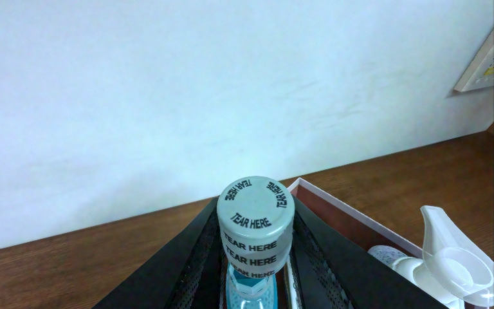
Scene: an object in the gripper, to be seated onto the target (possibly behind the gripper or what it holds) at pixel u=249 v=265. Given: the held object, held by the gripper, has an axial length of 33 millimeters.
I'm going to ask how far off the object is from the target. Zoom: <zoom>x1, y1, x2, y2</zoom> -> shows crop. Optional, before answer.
<zoom>190, 159, 340, 309</zoom>
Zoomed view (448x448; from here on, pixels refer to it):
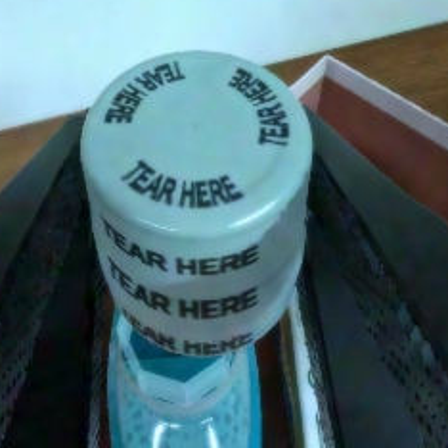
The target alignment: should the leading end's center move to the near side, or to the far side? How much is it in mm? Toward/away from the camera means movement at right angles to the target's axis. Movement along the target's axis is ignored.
3.9 mm to the far side
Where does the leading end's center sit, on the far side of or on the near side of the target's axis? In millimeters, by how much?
3.9 mm to the near side
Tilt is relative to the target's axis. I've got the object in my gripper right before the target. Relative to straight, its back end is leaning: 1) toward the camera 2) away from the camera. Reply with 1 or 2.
2
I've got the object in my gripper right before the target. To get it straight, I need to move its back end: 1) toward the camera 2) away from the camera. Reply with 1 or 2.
1
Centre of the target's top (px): [177, 319]
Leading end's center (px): [200, 253]
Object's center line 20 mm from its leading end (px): [197, 181]
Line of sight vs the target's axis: 19.2°
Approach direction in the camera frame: [0.05, 0.76, 0.64]
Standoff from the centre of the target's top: 39.1 mm
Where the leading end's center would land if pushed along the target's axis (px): [203, 337]
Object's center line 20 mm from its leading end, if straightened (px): [198, 190]
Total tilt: 4.2°
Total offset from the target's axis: 6.7 mm
